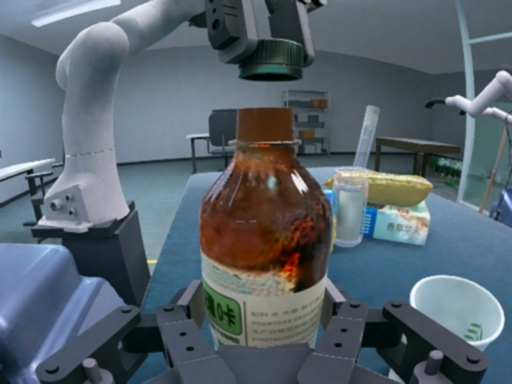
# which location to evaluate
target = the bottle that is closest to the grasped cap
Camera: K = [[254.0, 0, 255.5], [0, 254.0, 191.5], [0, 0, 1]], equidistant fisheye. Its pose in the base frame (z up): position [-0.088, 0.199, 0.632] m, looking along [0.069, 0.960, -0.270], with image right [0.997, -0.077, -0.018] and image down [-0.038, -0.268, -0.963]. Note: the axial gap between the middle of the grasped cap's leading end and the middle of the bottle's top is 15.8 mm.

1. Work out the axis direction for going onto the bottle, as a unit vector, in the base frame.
[0.00, 0.00, -1.00]
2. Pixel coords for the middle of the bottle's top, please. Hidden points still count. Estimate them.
[265, 109]
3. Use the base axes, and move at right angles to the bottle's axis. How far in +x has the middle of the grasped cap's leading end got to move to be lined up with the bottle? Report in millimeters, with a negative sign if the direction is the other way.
-3
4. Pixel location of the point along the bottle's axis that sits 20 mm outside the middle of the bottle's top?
[264, 65]
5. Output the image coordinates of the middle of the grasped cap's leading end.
[270, 77]
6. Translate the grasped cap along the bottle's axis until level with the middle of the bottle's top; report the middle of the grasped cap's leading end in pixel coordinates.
[270, 109]
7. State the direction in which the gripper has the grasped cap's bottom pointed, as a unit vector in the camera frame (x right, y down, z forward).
[0.00, 0.95, 0.30]
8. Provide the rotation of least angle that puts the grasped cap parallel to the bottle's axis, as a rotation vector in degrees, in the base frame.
[-2, -1, 0]
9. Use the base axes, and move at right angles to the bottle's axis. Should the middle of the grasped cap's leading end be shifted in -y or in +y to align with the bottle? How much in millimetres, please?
Unclear from this view: somewhere between 15 mm -y and 0 mm. A closer look or another angle would help.
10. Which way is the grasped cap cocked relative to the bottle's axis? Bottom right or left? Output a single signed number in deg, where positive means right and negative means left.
-1
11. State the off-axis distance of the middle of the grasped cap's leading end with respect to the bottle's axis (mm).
9 mm
